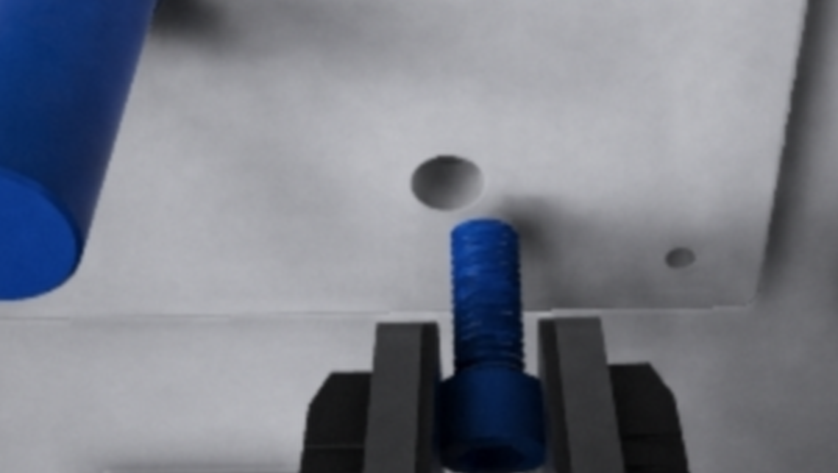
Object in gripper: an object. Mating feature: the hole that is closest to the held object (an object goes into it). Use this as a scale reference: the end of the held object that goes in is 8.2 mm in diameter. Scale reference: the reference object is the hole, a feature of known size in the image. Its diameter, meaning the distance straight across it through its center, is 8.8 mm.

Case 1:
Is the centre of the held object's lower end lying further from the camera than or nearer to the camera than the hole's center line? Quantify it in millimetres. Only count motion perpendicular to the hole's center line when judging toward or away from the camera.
4.2 mm further
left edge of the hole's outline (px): (411,184)
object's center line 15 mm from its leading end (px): (488,347)
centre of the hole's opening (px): (448,184)

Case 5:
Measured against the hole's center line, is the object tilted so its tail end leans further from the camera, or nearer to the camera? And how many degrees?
16° further

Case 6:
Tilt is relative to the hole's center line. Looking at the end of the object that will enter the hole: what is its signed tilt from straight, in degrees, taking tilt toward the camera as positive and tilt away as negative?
16°
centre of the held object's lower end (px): (484,234)
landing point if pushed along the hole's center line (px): (484,209)
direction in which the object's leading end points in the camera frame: [-0.02, -0.84, 0.55]
